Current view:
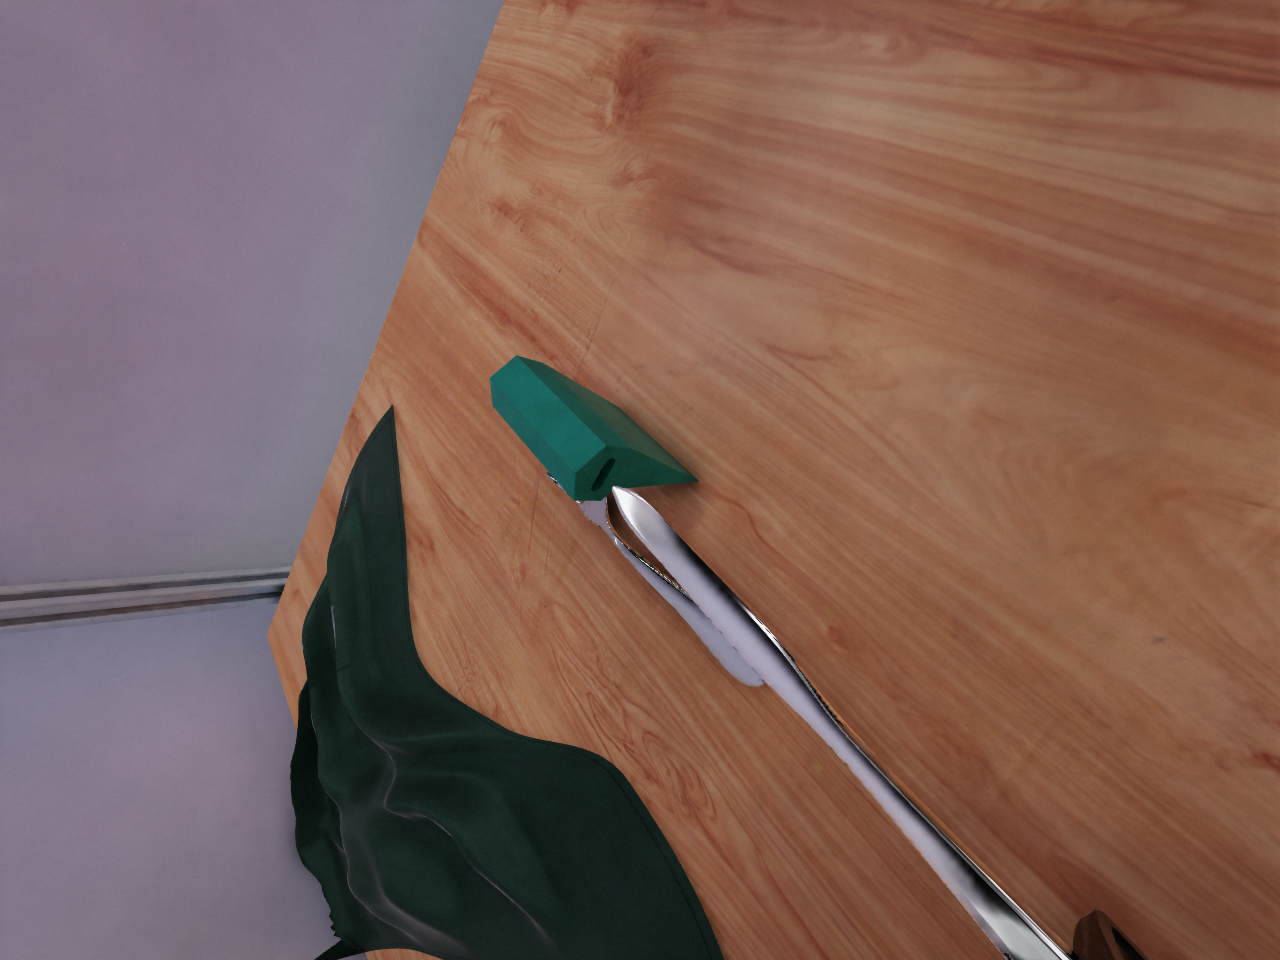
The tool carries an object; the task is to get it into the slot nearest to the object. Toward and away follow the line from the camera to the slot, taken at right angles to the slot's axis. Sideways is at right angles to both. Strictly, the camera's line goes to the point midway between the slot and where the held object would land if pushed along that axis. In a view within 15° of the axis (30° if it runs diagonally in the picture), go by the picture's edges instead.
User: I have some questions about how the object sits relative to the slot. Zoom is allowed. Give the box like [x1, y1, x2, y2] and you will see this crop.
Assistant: [520, 390, 700, 570]
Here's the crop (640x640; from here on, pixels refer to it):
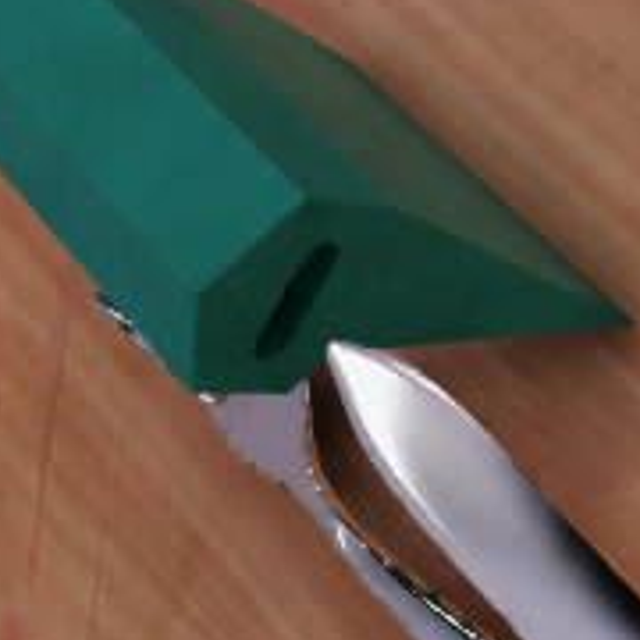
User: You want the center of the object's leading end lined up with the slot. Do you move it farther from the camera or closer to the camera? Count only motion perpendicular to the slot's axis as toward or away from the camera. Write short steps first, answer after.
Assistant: Leading end at [332, 346], slot at [296, 302]
Gap along the axis ≈ 9.9 mm
Pushed straight in, it lands at [274, 284]
Its miss has a component of 27.9 px closer to the camera
Scale that way ≈ 5.78 px/mm
Offset = 27.9 / 5.78 = 4.8 mm
Final answer: farther
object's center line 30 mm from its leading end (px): [530, 566]
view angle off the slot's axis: 56°
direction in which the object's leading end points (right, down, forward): [-0.59, -0.62, 0.51]
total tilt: 1°
